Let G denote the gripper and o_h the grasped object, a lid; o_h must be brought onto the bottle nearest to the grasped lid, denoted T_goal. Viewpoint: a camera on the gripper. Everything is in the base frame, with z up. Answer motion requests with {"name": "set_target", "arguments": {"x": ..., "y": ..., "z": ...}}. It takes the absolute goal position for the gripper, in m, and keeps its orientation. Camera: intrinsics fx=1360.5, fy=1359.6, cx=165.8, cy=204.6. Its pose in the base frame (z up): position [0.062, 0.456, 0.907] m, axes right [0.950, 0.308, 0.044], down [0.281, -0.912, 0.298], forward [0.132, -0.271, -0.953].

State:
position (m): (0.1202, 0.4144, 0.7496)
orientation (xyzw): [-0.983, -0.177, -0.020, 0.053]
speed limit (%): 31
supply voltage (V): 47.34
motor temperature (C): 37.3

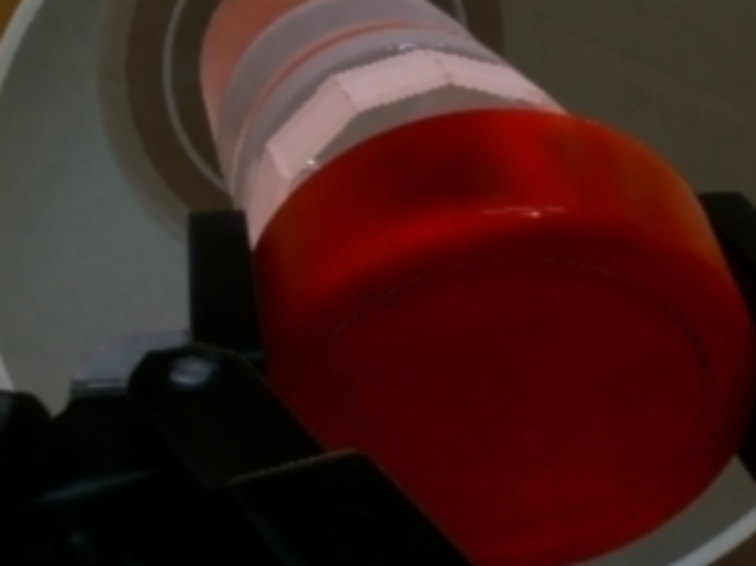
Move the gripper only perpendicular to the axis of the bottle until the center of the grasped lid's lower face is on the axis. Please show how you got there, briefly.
Now at (0.1202, 0.4144, 0.7496)
Move by (0.0005, 0.0001, 0.0000)
x: 0.1202 + 0.0005 = 0.1207
y: 0.4144 + 0.0001 = 0.4145
z: 0.7496 + 0.0000 = 0.7496
Answer: {"name": "set_target", "arguments": {"x": 0.1207, "y": 0.4145, "z": 0.7496}}
